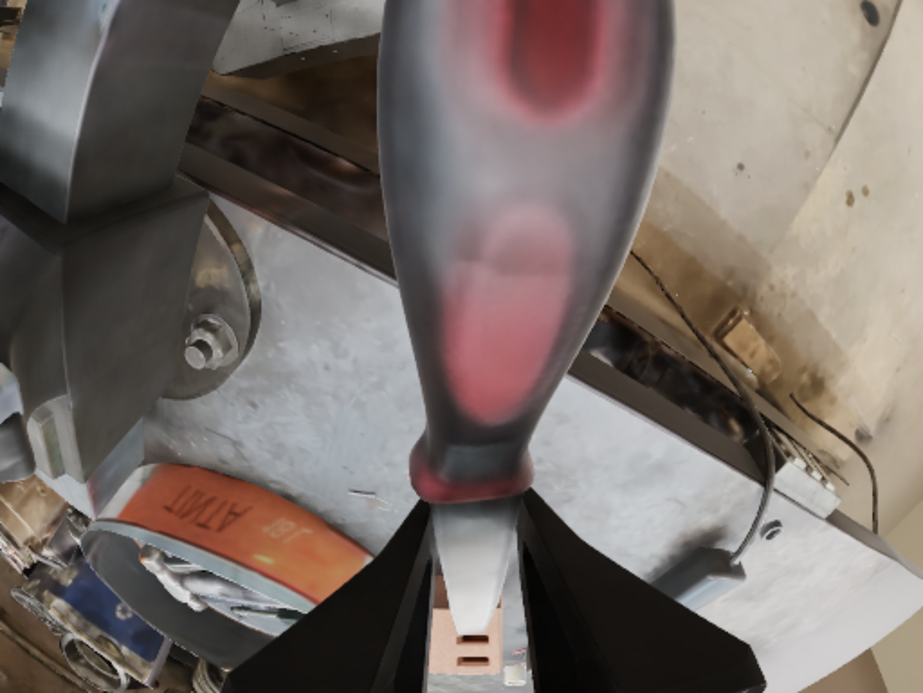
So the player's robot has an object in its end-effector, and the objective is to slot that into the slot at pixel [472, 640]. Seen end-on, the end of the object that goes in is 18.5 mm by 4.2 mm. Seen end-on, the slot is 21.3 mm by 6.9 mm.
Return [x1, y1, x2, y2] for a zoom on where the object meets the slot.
[380, 503, 570, 693]
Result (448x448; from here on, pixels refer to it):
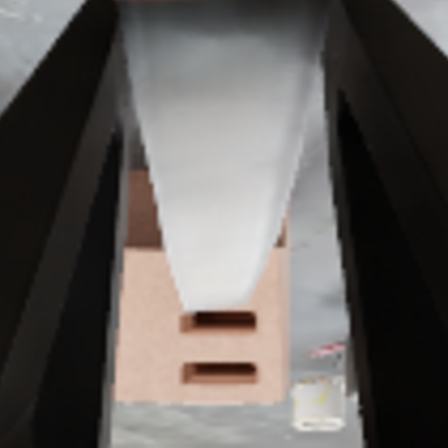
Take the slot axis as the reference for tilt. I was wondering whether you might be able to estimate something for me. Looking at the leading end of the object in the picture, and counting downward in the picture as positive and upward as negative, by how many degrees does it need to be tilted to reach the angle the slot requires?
-13°
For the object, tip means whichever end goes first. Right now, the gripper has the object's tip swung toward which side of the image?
Left
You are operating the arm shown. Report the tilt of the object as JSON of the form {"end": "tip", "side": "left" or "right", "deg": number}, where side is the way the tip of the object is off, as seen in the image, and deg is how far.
{"end": "tip", "side": "left", "deg": 7}
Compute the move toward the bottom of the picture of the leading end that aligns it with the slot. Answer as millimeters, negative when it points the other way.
7.1
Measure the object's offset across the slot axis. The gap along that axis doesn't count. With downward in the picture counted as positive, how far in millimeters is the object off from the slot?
-7.1 mm
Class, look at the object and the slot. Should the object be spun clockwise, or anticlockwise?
clockwise
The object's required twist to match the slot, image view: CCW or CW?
CW
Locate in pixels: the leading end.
(215, 302)
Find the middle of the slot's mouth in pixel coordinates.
(218, 323)
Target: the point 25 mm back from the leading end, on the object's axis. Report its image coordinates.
(216, 285)
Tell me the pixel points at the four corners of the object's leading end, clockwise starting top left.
(182, 300), (245, 291), (247, 304), (184, 313)
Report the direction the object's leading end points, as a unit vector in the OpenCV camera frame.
[0.01, 0.75, 0.66]
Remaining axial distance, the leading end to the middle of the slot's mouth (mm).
Can't tell exactly when looking along the axis: about 0 to 31 mm. A look from the side would help.
